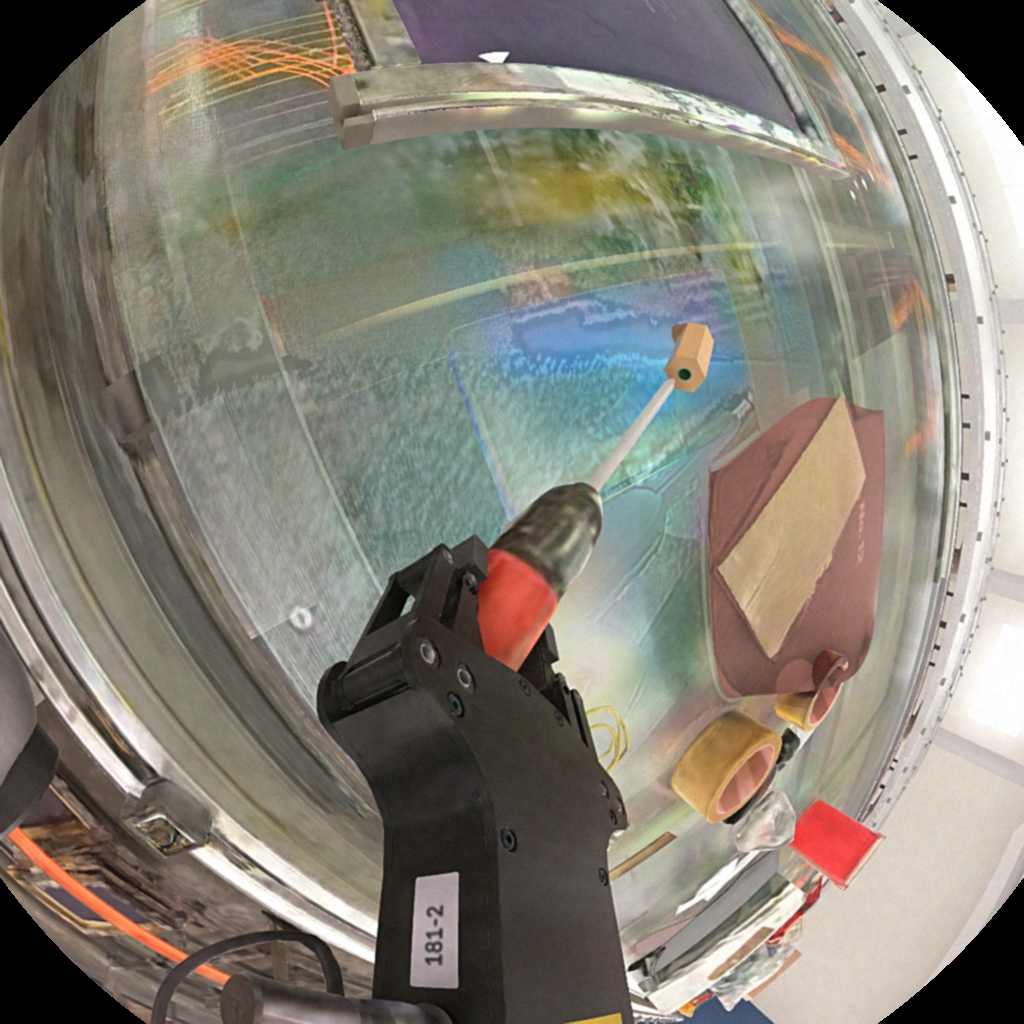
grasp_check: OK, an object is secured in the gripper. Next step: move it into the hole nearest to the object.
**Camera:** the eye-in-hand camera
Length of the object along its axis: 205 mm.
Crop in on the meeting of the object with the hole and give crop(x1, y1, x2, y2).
crop(620, 340, 720, 440)
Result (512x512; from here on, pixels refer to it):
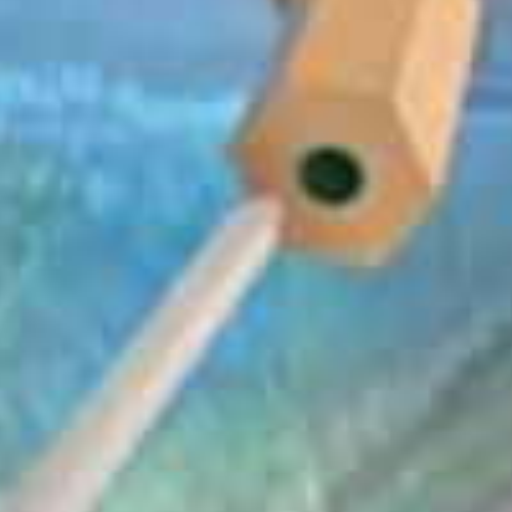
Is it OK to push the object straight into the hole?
No. Tilt the object's back end 9° right and 7° toward the camera, pivoting on its leading end. Shift the object 5 mm right and 4 mm toward the camera. Then guide it straight in.
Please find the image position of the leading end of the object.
[272, 203]
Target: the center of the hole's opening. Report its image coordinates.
[330, 176]
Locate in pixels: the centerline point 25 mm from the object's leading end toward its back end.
[183, 327]
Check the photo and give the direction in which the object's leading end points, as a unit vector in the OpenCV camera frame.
[0.59, -0.68, 0.45]
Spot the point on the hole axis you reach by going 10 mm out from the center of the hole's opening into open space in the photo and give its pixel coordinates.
[316, 218]
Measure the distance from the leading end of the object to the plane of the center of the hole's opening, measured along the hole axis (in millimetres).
2
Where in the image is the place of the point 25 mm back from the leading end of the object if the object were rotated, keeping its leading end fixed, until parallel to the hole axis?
[228, 318]
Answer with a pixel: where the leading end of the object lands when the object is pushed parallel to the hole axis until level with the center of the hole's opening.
[275, 193]
